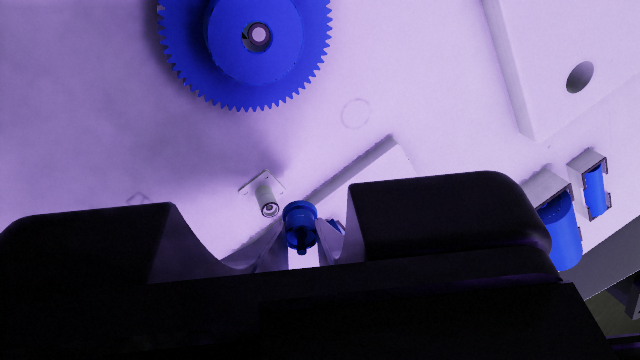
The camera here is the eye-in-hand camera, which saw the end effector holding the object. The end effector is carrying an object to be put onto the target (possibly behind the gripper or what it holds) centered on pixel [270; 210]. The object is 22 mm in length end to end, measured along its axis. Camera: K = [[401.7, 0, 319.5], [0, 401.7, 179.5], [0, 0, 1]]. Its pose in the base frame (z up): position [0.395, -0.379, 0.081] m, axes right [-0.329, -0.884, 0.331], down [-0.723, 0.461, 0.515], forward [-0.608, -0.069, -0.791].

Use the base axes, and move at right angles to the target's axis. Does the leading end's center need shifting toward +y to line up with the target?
Yes

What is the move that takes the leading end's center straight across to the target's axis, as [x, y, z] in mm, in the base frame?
[-2.2, 11.2, 0.0]

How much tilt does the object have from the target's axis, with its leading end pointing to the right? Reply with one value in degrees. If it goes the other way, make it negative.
15

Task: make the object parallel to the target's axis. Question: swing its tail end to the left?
No

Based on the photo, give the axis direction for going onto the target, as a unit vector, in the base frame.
[0.00, 0.00, -1.00]

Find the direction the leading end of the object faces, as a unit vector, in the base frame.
[-0.03, -0.27, -0.96]

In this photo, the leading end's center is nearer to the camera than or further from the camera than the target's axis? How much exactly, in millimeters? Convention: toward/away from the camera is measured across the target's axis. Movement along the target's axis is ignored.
Nearer, 3.0 mm

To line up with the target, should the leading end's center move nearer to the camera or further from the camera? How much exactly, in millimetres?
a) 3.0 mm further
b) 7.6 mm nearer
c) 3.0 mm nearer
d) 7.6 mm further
a

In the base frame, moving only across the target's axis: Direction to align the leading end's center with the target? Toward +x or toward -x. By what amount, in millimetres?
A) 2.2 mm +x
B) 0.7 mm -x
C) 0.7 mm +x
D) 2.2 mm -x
D

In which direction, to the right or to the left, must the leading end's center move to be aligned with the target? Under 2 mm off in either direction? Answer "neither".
Left

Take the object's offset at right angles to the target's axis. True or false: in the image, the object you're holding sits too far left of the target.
False

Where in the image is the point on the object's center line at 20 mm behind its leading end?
[301, 247]

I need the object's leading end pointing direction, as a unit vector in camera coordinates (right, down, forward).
[-0.07, -0.60, 0.80]

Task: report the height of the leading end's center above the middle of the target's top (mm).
13.4 mm

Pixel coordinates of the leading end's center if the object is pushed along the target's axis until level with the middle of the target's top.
[290, 195]

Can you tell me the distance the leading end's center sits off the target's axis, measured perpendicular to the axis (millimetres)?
11.4 mm
